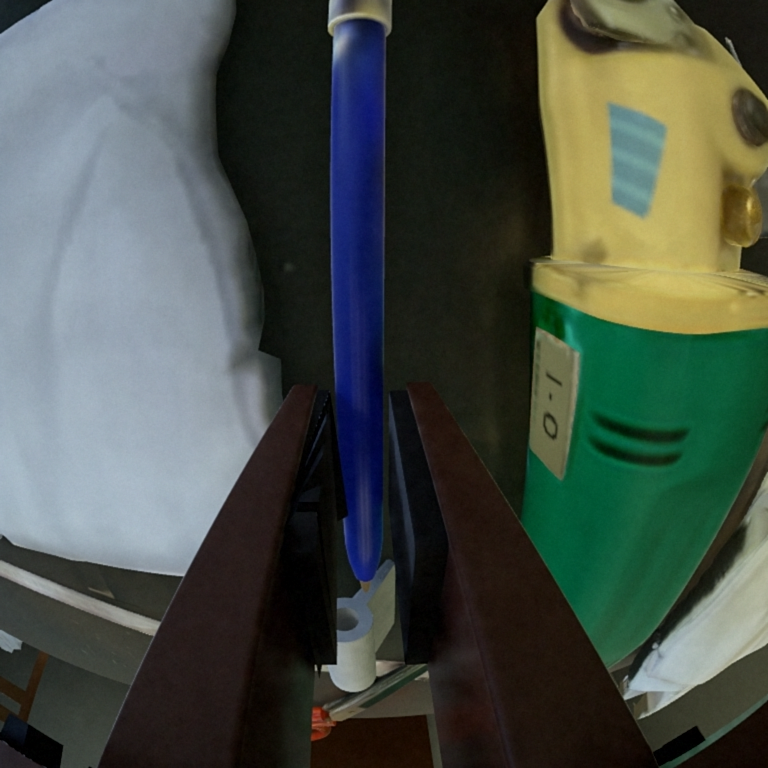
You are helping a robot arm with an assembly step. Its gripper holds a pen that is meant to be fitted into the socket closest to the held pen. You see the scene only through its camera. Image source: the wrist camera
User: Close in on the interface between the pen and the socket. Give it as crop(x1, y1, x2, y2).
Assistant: crop(290, 490, 460, 660)
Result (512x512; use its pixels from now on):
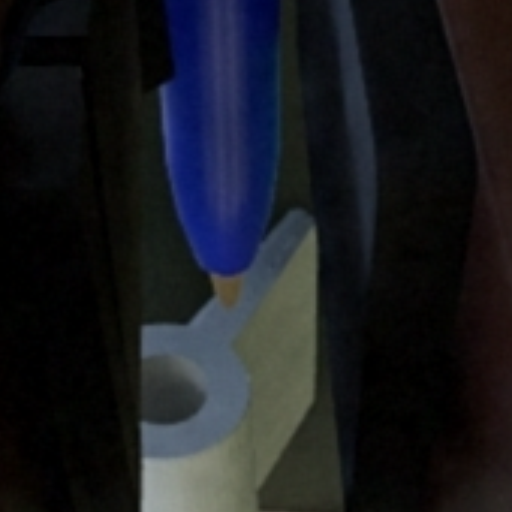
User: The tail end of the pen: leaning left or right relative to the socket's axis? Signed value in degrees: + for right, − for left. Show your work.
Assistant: Leading end at (228, 311)
30 mm back along its center line: (218, 49)
If it were straight, that would be at (212, 48)
The difference has a component of 5.8 px right
At about 14.84 px/mm, that's 5.8 / 14.84 = 0.4 mm
Its tail end leans asin(0.4 / 30) = 1° that way, so its leading end points left
Final answer: 1
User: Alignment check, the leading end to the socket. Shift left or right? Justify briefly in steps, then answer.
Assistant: Leading end at (228, 311), socket at (164, 389)
Gap along the axis ≈ 20.2 mm
Pushed straight in, it lands at (237, 428)
Its miss has a component of 68.4 px right
Scale that way ≈ 10.31 px/mm
Offset = 68.4 / 10.31 = 6.6 mm
Final answer: left
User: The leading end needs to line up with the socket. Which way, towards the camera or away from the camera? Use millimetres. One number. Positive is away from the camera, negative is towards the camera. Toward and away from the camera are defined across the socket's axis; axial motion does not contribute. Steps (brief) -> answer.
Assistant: Leading end at (228, 311), socket at (164, 389)
Gap along the axis ≈ 20.2 mm
Pushed straight in, it lands at (237, 428)
Its miss has a component of 45.8 px towards the camera
Scale that way ≈ 8.24 px/mm
Offset = 45.8 / 8.24 = 5.6 mm
Final answer: 5.6
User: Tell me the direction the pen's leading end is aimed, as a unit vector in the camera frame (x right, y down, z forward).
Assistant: [0.00, 0.93, 0.38]
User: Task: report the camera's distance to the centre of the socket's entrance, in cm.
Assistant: 12.0 cm
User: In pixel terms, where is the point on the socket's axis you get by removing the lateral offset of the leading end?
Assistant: (145, 268)
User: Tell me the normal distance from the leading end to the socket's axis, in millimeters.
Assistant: 8.7 mm
